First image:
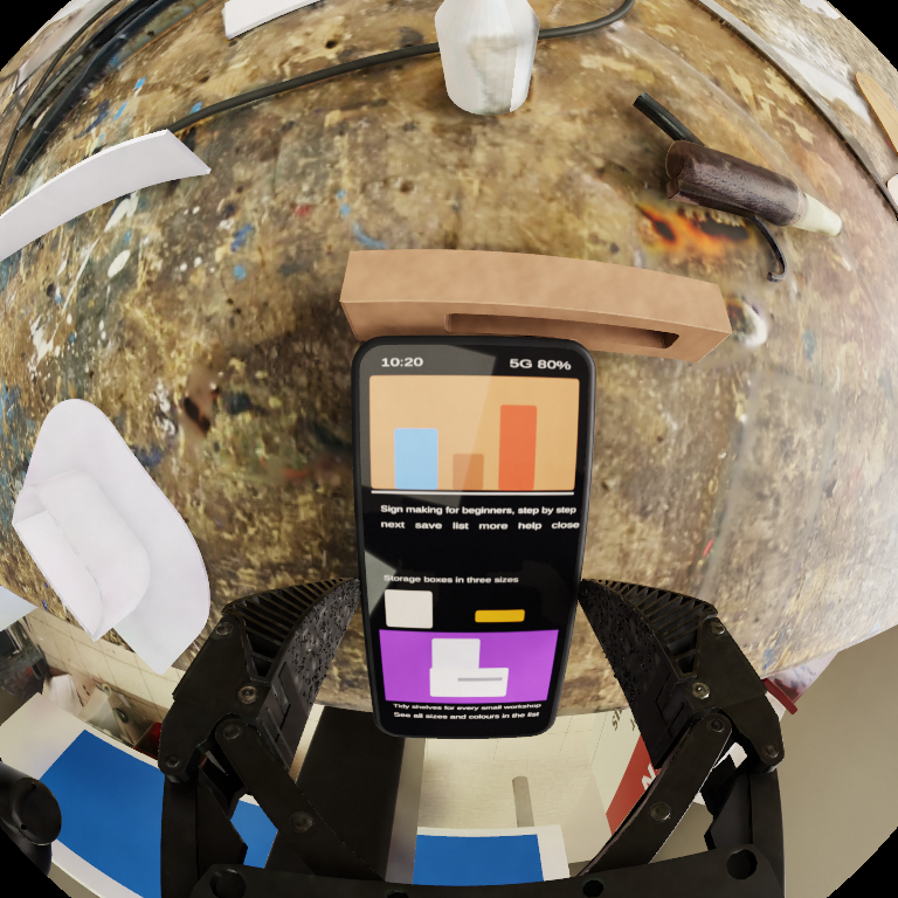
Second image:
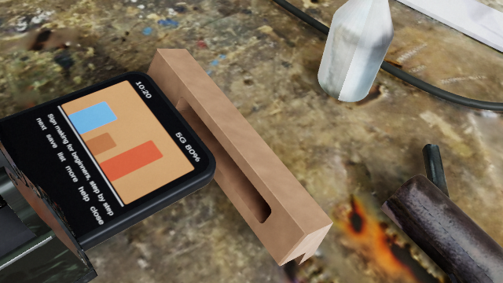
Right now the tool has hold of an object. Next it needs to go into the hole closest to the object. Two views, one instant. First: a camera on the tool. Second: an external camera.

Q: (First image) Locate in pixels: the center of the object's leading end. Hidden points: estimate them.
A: (475, 336)
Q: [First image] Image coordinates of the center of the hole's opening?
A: (568, 329)
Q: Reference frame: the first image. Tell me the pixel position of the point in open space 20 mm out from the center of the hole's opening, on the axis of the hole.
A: (573, 383)
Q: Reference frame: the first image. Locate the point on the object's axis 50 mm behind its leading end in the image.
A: (473, 484)
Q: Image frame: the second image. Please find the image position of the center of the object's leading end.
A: (180, 118)
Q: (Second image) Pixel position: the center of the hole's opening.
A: (219, 155)
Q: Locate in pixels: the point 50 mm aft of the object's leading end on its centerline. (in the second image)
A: (93, 157)
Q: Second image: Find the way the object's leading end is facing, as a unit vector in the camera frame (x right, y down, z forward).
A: [0.78, -0.41, 0.47]
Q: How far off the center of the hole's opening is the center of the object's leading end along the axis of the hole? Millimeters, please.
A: 3.7 mm
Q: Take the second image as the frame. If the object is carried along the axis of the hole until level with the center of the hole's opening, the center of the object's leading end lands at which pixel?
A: (186, 117)
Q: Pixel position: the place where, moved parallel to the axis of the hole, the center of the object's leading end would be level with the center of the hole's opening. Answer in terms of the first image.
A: (475, 326)
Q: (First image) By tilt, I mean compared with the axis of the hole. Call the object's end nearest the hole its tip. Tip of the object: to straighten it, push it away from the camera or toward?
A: Away
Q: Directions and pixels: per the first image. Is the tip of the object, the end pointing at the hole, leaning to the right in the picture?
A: Yes
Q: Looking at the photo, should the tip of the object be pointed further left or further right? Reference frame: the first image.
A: It should be pointed further left.
